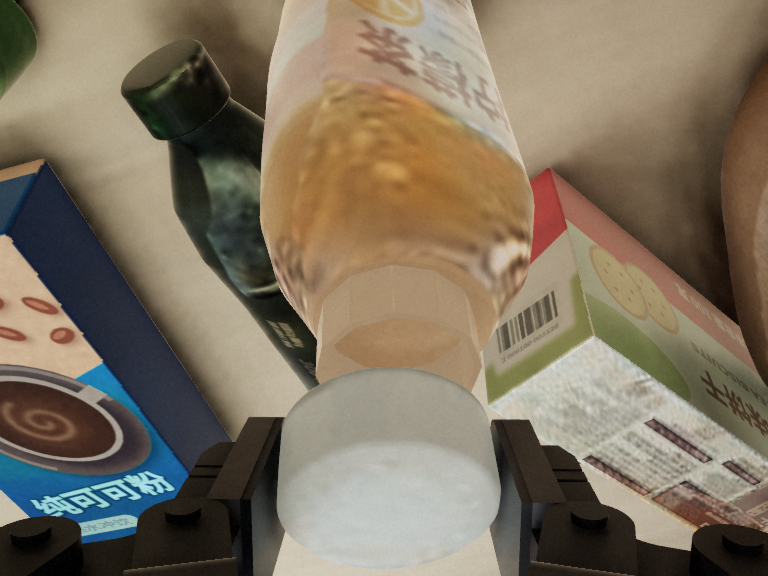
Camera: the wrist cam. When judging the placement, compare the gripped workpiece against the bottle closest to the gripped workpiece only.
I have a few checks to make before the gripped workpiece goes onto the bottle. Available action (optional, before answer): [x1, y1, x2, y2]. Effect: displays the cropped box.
[140, 160, 520, 540]
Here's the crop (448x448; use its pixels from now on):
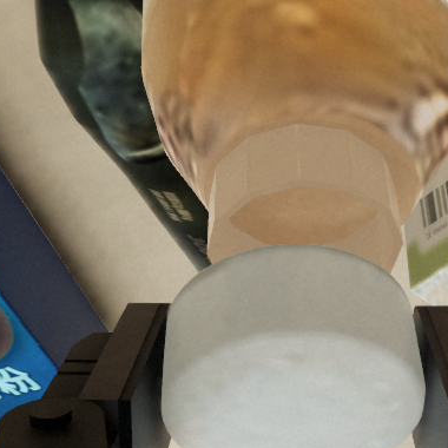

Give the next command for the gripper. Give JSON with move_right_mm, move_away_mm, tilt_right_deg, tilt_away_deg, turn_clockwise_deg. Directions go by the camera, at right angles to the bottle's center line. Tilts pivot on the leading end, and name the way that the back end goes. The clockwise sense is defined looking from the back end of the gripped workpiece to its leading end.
{"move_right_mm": 3.0, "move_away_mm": -0.3, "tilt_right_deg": -2, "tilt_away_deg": 1, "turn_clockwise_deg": 0}

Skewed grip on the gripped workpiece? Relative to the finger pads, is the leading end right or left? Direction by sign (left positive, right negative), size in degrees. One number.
3.6
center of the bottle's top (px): [305, 249]
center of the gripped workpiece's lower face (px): [288, 324]
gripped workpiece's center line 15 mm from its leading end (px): [293, 406]
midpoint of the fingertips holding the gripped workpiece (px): [292, 375]
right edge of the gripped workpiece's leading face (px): [411, 318]
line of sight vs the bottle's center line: 48.6°
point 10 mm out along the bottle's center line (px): [306, 296]
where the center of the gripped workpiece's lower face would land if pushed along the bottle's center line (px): [287, 251]
